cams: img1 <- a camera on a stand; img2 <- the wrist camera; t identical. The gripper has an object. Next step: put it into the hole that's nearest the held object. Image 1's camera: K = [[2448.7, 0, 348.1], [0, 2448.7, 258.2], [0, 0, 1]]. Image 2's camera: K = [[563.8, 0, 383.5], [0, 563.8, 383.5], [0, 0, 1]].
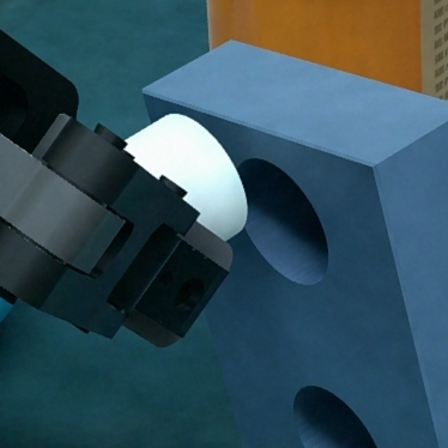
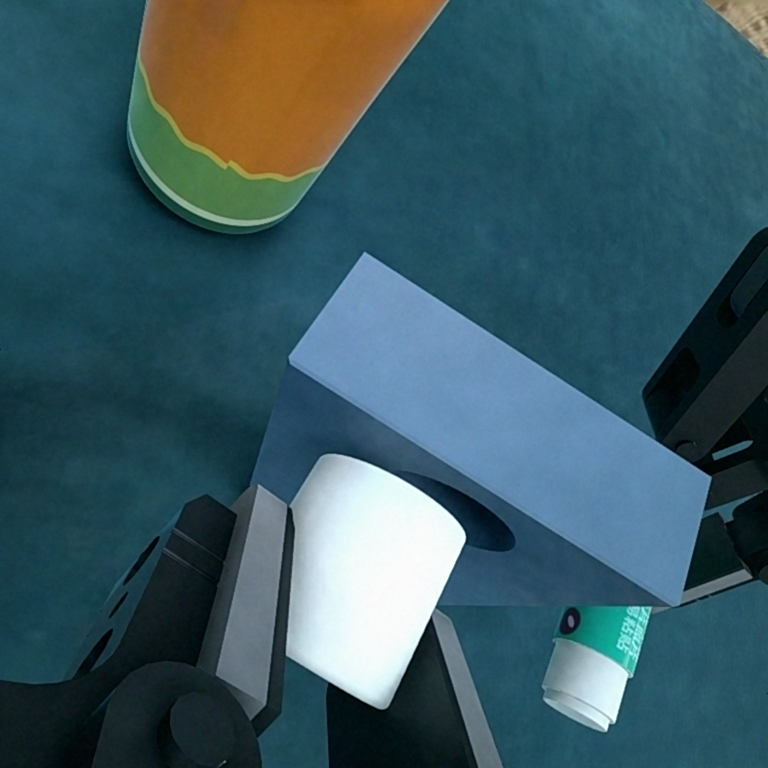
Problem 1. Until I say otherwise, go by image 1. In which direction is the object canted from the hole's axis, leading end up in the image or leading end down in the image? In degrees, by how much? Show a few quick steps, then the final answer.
Leading end at (201, 174)
10 mm back along its center line: (160, 200)
If it were straight, that would be at (159, 199)
The difference has a component of 1.4 px down in the image
At about 5.56 px/mm, that's 1.4 / 5.56 = 0.3 mm
Its rear end leans asin(0.3 / 10) = 2° that way, so its leading end points up in the image
Final answer: 2 degrees up
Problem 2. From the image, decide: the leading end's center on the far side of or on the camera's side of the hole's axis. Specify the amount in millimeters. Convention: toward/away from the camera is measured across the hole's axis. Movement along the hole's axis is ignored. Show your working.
Image 1: leading end at (201, 174), hole at (280, 222)
Image 2: leading end at (390, 500), hole at (444, 512)
Let g be the gap along the axis, d the offset away from image 1's camera, and s the offset downward in image 1
s ≈ -14.7 mm
In image 1 it looks 7.7 mm out along the axis: 0.87 g + 0.49 d + 0.01 s = 7.7
In image 2 it looks -8.1 mm across the axis (right is positive): -0.97 d + 0.26 s = -8.1
Solving: g = 6.5 mm, d = 4.4 mm
Final answer: 4.4 mm to the far side
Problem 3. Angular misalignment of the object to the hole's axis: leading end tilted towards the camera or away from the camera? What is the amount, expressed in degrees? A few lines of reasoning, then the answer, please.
If it were straight, the object would be seen about 62° from end-on
It's seen about 62° from end-on
Its rear end leans 62 - 62 = 0°
Final answer: 0 degrees
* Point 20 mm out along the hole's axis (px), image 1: (196, 272)
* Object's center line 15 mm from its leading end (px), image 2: (340, 592)
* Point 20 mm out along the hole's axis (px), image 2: (392, 621)
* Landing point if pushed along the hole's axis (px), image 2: (409, 464)
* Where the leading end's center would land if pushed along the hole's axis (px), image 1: (228, 158)
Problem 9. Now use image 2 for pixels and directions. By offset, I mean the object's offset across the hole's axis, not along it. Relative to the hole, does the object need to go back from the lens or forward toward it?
Back from the lens, 12.7 mm.
